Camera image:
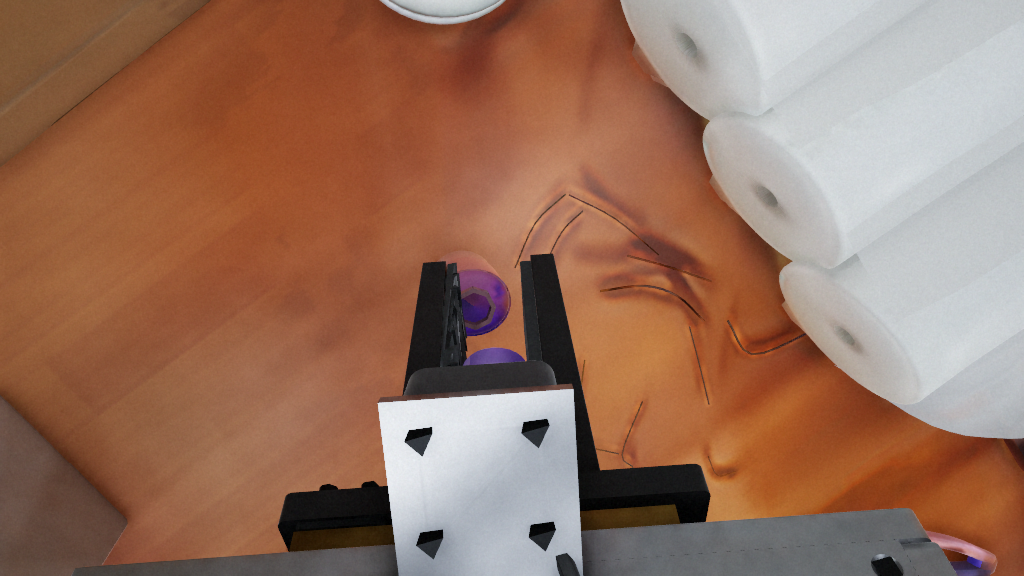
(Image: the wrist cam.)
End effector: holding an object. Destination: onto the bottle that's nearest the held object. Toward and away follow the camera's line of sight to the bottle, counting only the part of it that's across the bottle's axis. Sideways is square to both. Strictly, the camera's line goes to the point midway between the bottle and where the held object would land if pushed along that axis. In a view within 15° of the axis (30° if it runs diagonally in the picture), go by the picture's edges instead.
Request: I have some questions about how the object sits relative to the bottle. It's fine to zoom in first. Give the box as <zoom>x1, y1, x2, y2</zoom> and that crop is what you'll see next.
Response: <zoom>390, 270, 590, 470</zoom>
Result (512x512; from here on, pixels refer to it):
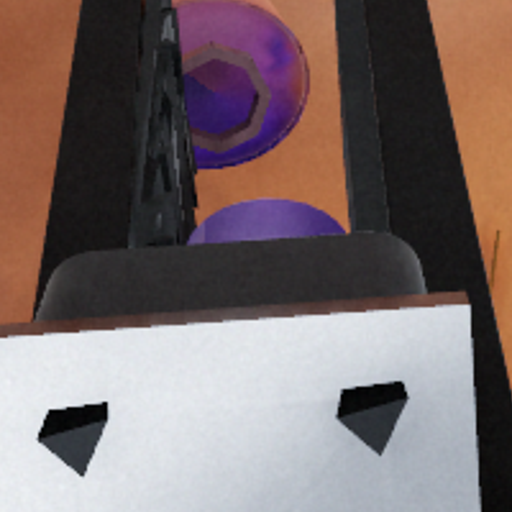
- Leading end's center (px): (268, 250)
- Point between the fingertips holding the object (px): (260, 76)
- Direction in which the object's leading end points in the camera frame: [-0.04, -0.59, 0.80]
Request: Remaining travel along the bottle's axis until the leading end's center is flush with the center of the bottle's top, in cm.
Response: Can't tell exactly from nearly end-on: roughly 3.1 to 5.4 cm. A side view would help.
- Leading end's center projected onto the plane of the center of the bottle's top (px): (234, 161)
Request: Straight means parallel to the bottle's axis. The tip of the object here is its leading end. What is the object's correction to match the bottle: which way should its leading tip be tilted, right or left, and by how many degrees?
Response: Left, 13 degrees
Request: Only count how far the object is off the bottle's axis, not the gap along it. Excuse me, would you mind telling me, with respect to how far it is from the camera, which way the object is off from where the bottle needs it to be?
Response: Too far from the camera
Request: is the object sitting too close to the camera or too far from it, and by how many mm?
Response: too far from the camera, 8 mm
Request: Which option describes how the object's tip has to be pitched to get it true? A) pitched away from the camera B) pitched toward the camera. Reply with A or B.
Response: A
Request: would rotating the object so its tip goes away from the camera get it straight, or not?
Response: yes
